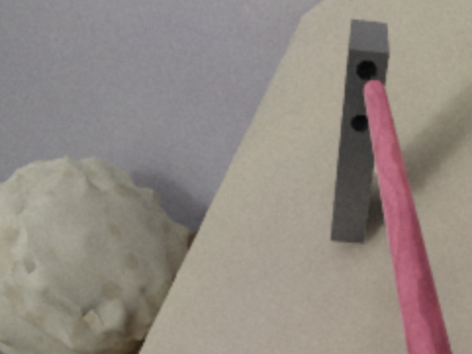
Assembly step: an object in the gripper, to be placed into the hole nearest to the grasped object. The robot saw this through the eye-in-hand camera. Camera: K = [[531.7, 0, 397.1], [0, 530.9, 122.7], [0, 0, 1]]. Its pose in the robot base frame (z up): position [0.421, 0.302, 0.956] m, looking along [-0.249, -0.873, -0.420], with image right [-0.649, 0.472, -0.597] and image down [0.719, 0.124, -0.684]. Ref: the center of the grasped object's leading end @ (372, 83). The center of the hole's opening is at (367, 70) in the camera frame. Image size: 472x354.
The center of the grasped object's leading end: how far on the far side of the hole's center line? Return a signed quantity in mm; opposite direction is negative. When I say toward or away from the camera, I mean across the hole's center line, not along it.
-0.2
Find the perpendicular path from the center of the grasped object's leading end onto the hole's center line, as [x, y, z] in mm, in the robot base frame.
[1.9, -1.2, 1.5]
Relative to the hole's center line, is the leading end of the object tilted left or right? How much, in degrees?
left, 5°
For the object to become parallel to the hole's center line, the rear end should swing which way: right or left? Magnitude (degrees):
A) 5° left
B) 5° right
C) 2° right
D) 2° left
A
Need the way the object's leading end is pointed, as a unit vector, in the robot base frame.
[-0.48, -0.88, 0.04]
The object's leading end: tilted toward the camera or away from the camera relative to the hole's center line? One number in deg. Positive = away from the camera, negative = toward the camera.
+1
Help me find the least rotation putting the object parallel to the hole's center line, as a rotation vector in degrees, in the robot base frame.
[2, -1, -4]
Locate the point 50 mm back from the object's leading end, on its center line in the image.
(384, 139)
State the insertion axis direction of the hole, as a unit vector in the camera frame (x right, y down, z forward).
[-0.04, -0.49, 0.87]
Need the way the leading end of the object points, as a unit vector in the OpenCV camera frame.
[-0.13, -0.48, 0.87]
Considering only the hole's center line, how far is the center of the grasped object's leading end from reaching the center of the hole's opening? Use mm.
14.3 mm
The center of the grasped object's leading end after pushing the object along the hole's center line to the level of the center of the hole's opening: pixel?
(372, 70)
